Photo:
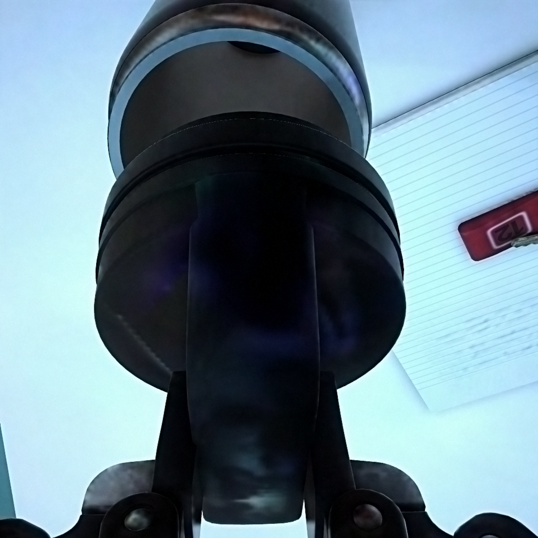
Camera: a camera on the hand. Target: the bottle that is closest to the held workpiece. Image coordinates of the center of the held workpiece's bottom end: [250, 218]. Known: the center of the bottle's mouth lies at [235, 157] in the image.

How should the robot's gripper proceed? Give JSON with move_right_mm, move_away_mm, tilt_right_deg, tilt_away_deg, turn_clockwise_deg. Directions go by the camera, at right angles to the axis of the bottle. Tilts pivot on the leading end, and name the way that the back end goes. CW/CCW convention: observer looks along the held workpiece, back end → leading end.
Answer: {"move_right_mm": -6.6, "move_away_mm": -4.3, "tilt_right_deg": -5, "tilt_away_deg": -10, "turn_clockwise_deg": 0}
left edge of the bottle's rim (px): [118, 140]
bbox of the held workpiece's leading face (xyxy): [122, 111, 375, 298]
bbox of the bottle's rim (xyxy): [119, 39, 351, 251]
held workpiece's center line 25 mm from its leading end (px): [250, 287]
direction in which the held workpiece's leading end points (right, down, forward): [-0.03, -0.74, 0.67]
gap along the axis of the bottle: 25.7 mm
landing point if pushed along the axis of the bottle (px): [255, 172]
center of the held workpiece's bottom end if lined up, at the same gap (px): [228, 202]
